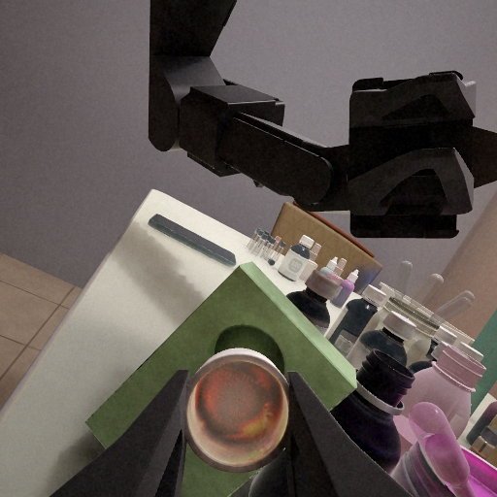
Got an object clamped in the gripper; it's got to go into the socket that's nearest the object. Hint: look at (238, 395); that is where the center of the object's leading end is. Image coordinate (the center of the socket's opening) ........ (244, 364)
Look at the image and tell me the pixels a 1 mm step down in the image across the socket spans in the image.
2.6
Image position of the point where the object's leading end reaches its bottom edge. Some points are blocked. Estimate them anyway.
(238, 444)
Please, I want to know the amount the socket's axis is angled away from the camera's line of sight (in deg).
24
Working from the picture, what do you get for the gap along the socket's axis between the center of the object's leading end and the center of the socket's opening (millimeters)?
33.0
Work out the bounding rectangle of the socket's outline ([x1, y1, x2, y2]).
[206, 324, 284, 404]
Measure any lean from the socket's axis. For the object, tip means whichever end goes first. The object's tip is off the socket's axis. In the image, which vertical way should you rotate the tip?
Up
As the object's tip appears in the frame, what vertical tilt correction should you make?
Tip tilted up
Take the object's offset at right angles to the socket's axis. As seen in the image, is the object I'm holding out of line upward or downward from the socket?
upward
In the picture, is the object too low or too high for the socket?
It's too high in the picture.
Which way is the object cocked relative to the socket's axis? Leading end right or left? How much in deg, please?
15° left
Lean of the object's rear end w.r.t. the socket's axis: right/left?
Right
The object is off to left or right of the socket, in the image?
Right
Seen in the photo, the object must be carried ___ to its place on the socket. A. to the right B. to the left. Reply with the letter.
B
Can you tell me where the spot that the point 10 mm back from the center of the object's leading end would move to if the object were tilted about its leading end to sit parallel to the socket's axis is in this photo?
(228, 410)
